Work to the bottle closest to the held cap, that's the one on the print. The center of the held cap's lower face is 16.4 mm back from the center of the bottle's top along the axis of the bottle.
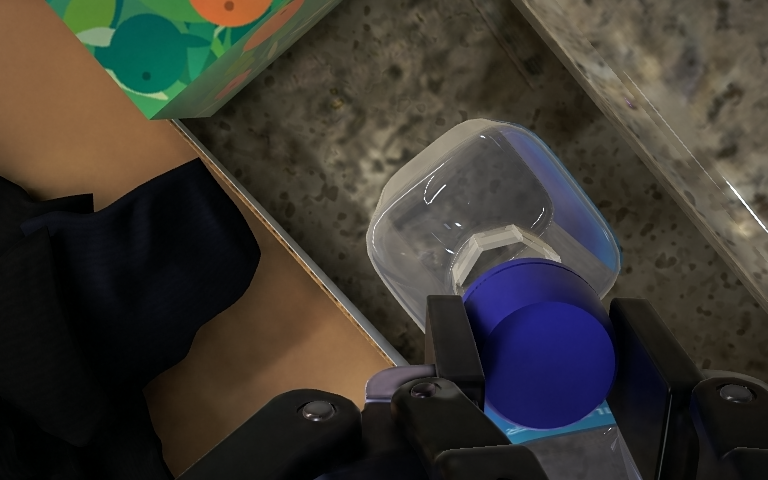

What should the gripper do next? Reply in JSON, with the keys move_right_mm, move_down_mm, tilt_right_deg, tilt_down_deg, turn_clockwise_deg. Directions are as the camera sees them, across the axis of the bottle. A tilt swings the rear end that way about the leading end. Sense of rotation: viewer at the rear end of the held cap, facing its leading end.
{"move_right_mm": -1.4, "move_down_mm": -4.4, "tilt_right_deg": -2, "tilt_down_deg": -3, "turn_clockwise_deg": 0}

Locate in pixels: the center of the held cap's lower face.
(527, 329)

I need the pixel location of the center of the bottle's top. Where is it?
(513, 291)

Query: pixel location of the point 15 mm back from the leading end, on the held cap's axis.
(541, 354)

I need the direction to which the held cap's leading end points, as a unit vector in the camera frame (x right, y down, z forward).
[0.00, -0.22, 0.98]

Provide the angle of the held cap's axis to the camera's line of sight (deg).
21

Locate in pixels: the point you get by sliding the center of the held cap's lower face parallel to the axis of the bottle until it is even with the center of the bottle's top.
(518, 310)

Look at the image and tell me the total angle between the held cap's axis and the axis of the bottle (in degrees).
4
